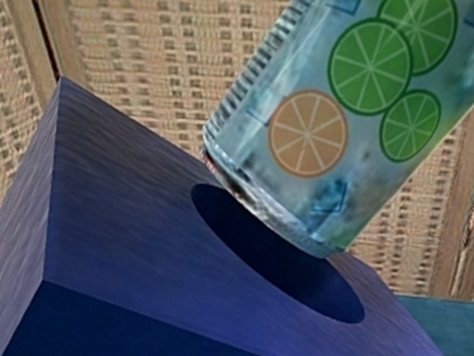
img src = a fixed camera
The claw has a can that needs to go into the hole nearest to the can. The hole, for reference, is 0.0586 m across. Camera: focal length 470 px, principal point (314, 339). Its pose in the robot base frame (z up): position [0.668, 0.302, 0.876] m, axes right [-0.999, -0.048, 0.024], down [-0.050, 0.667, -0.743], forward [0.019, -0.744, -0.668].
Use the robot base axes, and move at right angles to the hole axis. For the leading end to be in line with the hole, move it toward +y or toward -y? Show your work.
Move to the right ≈ 11.9 mm, along [-0.82, 0.19, -0.54]
Move away from the viewer ≈ -20.7 mm, along [-0.02, -0.95, -0.31]
y: 11.9 × 0.19 + -20.7 × -0.95 = 21.9 mm
Answer: +y
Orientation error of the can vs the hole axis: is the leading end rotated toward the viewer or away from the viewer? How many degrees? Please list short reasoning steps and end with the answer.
If it were straight, the can would be seen about 79° from end-on
It's seen about 80° from end-on
Its rear end leans 80 - 79 = 1° away from the viewer, so its leading end points toward the viewer
Answer: Toward, 1°
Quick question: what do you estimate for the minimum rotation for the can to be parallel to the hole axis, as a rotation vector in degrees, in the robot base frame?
[-2, 3, 0]
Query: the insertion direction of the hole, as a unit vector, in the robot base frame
[0.58, 0.25, -0.78]
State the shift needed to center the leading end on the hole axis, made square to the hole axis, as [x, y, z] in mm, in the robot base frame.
[-9.4, 22.0, 0.0]
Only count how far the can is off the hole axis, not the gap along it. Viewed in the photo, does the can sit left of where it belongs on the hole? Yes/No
Yes
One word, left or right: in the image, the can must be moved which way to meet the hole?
right
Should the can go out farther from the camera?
No
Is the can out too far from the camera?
Yes
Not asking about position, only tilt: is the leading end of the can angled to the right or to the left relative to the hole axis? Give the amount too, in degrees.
Left, 3°
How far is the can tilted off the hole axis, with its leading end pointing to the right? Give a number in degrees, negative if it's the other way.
-3
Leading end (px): (266, 205)
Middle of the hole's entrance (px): (284, 251)
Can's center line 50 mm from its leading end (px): (377, 66)
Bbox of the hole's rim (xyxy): [191, 184, 364, 323]
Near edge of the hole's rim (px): (269, 281)
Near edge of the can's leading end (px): (254, 216)
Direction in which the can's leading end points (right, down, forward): [-0.65, 0.69, 0.31]
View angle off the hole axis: 76°
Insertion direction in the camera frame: [-0.61, 0.71, 0.35]
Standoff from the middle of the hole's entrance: 3.0 mm
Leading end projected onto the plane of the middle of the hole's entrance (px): (261, 213)
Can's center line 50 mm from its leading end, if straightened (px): (370, 58)
